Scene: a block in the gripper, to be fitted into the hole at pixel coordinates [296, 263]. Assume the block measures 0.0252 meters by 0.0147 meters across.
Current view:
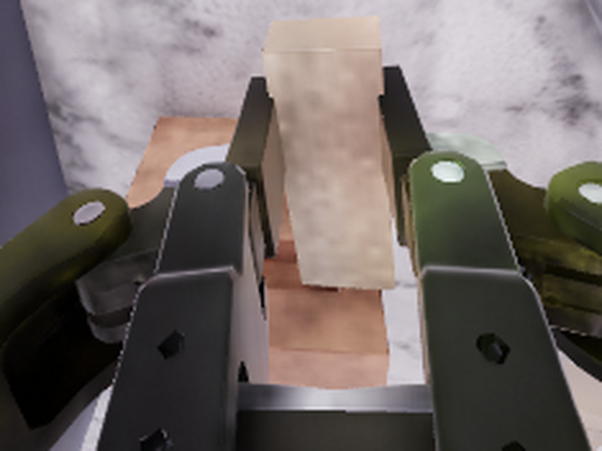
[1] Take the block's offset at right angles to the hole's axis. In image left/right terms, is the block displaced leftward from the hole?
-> No
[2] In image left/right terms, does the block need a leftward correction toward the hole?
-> Yes
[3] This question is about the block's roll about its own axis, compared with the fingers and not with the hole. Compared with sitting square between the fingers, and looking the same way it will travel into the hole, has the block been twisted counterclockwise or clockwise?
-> clockwise
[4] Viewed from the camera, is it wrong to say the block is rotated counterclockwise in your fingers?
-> Yes
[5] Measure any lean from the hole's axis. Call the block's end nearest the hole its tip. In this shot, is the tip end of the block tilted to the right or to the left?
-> It's tilted to the right.
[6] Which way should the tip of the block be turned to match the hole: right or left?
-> Left
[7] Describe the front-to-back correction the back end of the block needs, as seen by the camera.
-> Leaning toward the camera
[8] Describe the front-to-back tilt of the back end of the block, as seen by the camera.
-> Leaning away from the camera
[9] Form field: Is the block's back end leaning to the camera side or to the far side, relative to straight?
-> The back end leans 2° to the far side.
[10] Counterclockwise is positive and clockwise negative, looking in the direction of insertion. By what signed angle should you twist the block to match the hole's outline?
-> +5°
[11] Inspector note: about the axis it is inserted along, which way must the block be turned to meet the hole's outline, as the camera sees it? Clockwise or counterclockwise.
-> counterclockwise
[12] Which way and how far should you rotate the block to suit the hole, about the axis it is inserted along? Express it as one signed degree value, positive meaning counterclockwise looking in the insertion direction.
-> +5°
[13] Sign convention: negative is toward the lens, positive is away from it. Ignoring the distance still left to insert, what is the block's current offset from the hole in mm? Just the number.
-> -14.1
